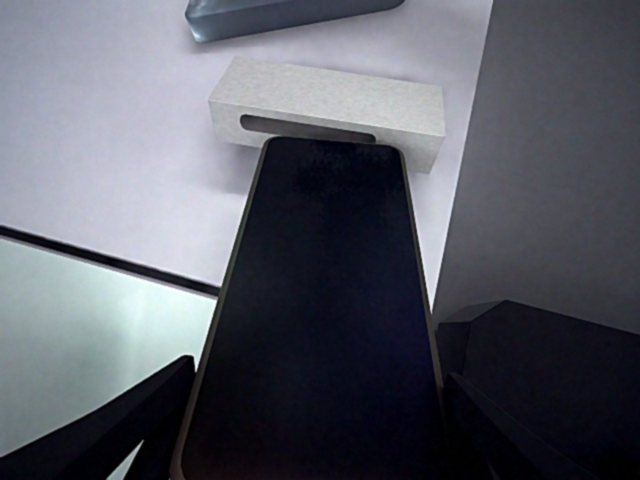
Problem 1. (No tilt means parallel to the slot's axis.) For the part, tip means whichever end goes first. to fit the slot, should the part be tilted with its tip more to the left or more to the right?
right
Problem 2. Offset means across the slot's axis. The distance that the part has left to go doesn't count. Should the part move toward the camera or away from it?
away
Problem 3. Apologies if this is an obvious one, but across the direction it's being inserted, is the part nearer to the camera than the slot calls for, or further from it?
nearer
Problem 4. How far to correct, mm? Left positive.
16.5 mm
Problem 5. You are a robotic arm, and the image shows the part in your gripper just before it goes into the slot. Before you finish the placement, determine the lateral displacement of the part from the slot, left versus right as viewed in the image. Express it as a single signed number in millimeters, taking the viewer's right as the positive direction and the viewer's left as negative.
+16.5 mm
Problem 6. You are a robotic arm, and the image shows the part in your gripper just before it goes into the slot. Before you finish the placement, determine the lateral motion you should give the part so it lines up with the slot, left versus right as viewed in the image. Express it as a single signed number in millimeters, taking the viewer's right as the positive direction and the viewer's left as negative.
-16.5 mm
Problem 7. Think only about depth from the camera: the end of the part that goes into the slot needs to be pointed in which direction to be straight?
Toward the camera
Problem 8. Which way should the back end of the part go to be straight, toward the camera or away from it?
Away from the camera, by 6.1°.
